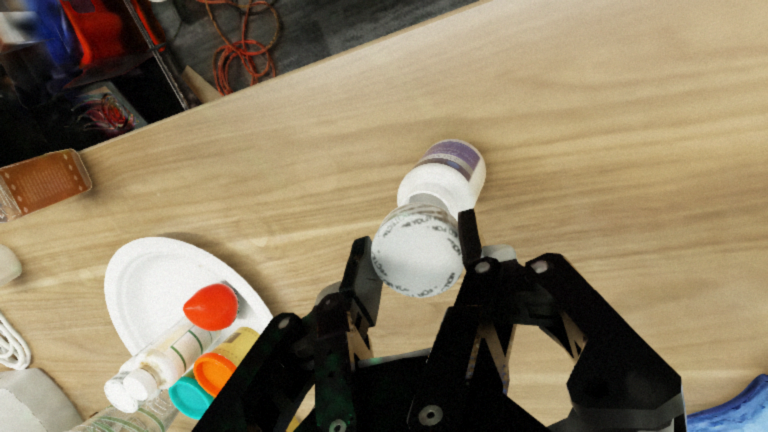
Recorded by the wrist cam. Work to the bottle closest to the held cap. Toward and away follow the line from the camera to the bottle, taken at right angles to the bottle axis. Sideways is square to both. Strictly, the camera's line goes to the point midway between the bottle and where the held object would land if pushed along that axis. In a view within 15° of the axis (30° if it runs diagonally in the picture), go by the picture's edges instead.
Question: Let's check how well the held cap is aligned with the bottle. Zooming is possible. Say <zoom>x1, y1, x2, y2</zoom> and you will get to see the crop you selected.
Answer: <zoom>330, 90, 530, 290</zoom>
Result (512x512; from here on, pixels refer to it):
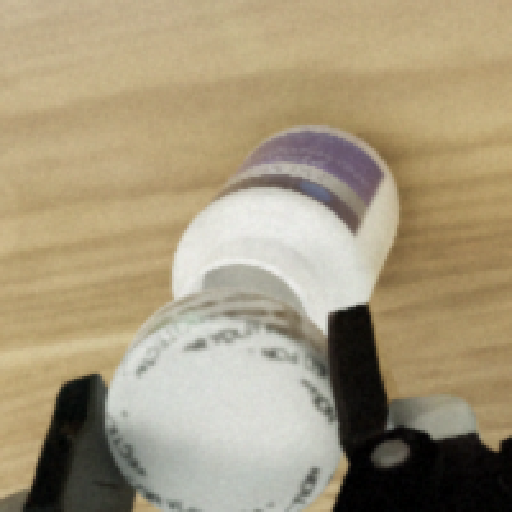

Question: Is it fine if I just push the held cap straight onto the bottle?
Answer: Not yet. Tilt the held cap's back end 6° left and 6° away from the camera, pivoting on its leading end. Shift the held cap 4.3 mm left and 13.2 mm away from the camera. Then slide it straight on.
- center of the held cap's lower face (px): (233, 387)
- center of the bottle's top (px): (244, 324)
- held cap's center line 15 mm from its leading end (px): (223, 425)
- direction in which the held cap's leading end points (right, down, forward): [0.18, -0.37, 0.91]
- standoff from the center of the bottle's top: 47.0 mm
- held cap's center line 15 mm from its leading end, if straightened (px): (210, 427)
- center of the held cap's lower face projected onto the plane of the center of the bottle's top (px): (289, 286)
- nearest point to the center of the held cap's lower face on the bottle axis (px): (181, 428)
